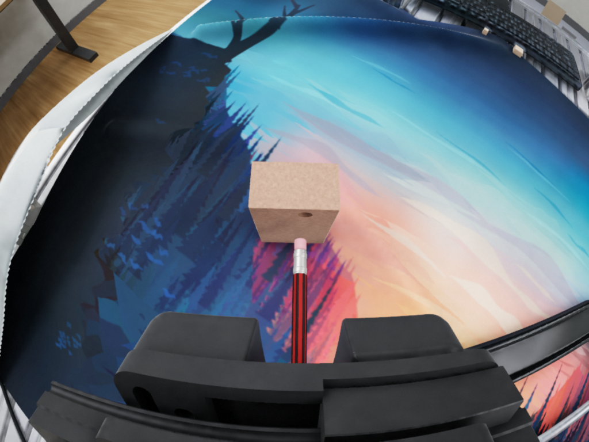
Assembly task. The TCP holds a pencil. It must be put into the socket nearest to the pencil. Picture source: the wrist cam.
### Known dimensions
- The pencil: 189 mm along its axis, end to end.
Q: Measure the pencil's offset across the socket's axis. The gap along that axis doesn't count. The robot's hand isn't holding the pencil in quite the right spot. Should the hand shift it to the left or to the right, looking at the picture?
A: It should shift it to the right.
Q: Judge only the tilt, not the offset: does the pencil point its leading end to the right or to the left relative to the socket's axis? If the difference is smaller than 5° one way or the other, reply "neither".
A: neither
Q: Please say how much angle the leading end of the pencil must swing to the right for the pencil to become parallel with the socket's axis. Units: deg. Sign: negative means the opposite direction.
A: 0
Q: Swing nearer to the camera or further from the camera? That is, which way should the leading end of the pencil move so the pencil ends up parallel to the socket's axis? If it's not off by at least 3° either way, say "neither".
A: nearer
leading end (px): [300, 239]
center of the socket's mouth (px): [305, 214]
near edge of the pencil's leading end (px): [300, 237]
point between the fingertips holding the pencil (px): [297, 370]
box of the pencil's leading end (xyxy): [294, 237, 306, 242]
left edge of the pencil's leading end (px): [294, 239]
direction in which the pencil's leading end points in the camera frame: [0.02, -0.90, 0.44]
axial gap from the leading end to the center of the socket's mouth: 15.4 mm
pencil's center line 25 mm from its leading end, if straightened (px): [299, 281]
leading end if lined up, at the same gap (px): [304, 239]
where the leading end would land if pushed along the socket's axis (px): [300, 215]
